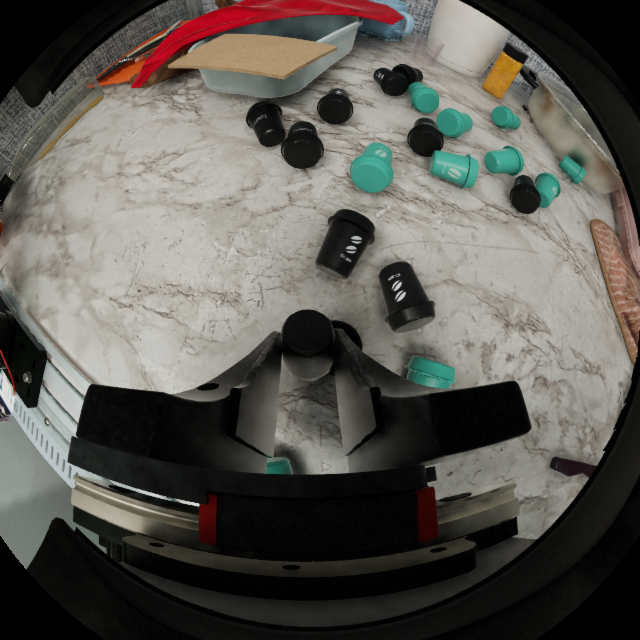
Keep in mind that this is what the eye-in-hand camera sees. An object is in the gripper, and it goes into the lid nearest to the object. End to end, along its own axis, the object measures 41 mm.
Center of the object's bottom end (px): [308, 357]
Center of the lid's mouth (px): [335, 347]
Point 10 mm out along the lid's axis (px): [336, 346]
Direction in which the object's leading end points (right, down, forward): [-0.02, 0.44, 0.90]
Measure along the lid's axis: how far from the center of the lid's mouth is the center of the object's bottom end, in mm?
Can't tell exactly when looking along the axis: probably 0 to 11 mm. A look from the side would help.
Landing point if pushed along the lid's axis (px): [308, 358]
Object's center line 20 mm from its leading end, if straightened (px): [308, 356]
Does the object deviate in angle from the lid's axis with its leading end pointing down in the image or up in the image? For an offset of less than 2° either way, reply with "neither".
Down
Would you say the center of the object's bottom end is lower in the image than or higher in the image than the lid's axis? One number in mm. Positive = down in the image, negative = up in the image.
+6.8
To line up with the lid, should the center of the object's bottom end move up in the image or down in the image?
Up
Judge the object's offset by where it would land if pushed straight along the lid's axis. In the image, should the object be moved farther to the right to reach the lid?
Yes
